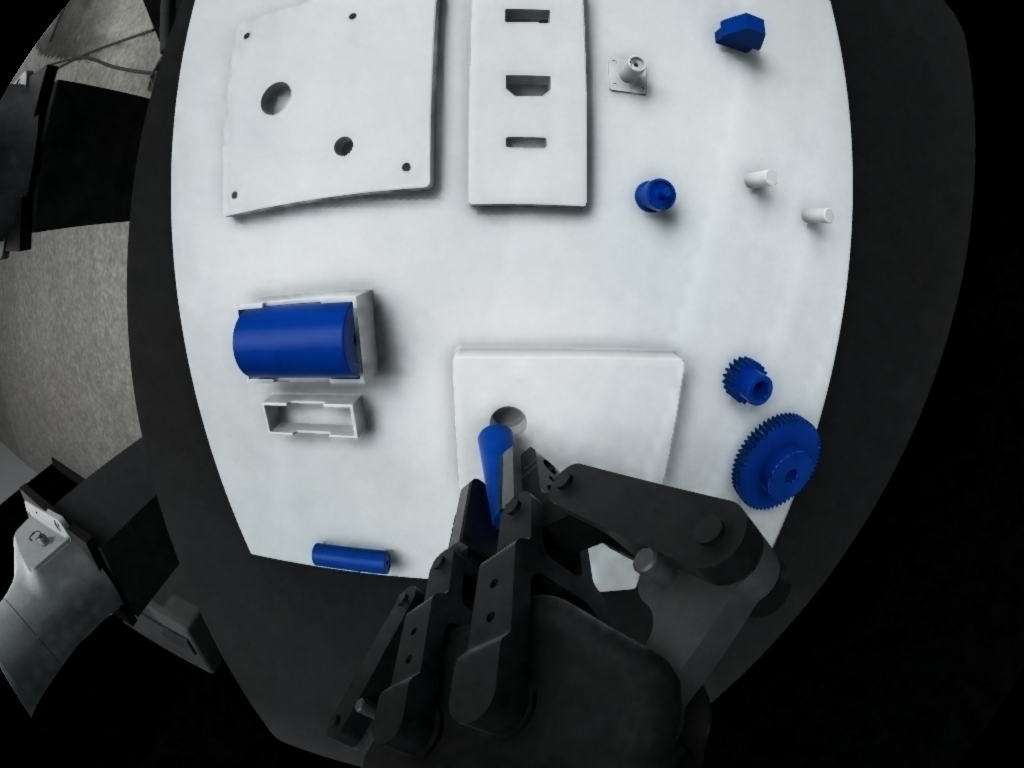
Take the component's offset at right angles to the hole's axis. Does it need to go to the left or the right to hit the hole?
right

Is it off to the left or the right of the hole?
left

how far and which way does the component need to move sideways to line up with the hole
5 mm right

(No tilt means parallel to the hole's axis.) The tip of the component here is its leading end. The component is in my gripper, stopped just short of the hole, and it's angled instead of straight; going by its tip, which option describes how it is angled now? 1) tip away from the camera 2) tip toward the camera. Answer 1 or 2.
2

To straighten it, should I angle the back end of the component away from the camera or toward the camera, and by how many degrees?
Toward the camera, 9 degrees

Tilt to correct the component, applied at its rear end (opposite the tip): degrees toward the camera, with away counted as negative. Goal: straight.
9°

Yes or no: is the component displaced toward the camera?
No

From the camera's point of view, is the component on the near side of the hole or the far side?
The far side.

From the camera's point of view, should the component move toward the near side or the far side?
Toward the near side.

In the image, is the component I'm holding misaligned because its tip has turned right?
No
